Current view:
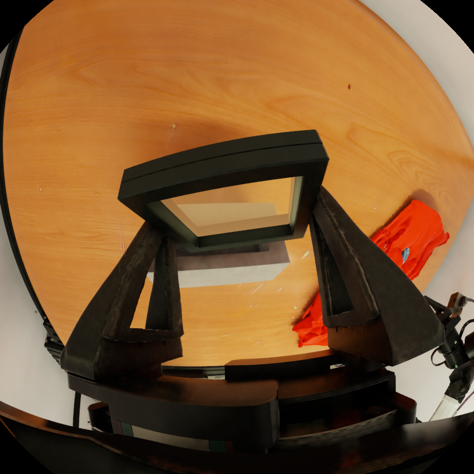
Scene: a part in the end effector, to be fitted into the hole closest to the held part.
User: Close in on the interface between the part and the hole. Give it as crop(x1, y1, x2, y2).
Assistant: crop(120, 100, 380, 360)
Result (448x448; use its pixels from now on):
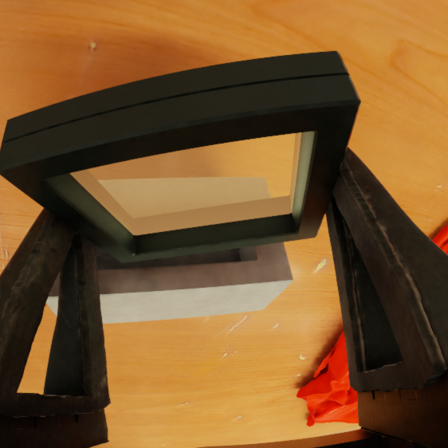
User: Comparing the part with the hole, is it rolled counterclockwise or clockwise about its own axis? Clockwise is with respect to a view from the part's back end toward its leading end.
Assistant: Clockwise
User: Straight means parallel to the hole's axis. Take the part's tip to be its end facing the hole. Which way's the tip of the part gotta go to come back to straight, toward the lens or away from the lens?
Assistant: Toward
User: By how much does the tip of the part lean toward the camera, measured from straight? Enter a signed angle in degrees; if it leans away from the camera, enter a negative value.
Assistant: -14°
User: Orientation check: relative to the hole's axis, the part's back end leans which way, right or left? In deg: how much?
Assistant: 17° left
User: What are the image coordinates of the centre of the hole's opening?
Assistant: (168, 248)
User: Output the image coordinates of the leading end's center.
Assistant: (214, 233)
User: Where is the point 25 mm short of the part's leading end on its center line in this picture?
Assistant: (201, 203)
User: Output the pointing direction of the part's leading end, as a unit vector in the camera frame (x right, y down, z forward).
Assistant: [0.18, 0.33, 0.93]
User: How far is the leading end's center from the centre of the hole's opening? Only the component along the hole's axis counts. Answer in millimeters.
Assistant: 18.1 mm
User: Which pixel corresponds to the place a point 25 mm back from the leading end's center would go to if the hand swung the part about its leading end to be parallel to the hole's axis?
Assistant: (231, 191)
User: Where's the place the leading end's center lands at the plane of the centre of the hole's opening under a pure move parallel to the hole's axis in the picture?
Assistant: (205, 255)
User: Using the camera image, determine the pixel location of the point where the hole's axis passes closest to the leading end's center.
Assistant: (172, 224)
